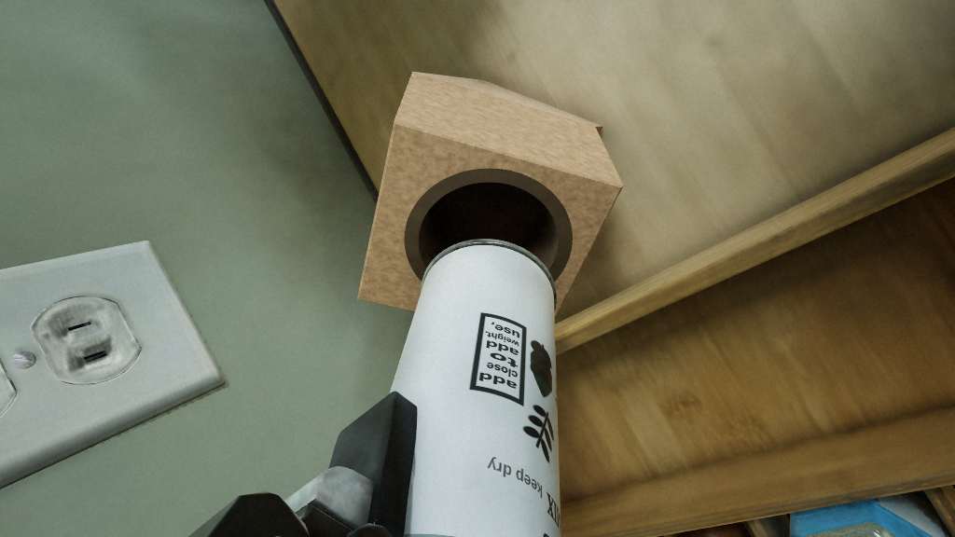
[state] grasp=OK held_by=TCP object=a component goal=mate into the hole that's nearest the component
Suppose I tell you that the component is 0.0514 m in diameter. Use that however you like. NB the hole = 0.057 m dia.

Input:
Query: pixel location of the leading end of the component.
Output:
[488, 295]
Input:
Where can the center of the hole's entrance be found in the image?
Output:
[488, 245]
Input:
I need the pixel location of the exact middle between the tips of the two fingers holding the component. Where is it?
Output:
[454, 464]
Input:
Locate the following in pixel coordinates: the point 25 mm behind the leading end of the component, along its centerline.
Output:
[482, 340]
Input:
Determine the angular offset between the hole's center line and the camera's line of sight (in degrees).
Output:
34
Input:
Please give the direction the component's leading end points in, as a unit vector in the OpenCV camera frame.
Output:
[0.10, -0.57, 0.82]
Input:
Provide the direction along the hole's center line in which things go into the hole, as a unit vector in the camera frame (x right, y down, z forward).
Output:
[0.01, -0.59, 0.81]
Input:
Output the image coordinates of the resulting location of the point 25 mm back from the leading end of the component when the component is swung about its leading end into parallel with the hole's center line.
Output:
[489, 342]
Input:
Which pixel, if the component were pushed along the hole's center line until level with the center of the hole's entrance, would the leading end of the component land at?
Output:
[487, 260]
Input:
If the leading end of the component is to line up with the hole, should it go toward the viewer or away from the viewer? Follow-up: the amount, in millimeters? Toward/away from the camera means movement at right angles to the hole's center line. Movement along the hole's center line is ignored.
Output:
7 mm toward
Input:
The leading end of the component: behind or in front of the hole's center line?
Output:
Behind
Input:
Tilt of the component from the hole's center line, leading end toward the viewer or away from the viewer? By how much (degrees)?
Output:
1 degree away
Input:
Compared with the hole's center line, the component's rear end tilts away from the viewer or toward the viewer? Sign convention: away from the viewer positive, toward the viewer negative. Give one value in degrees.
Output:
-1
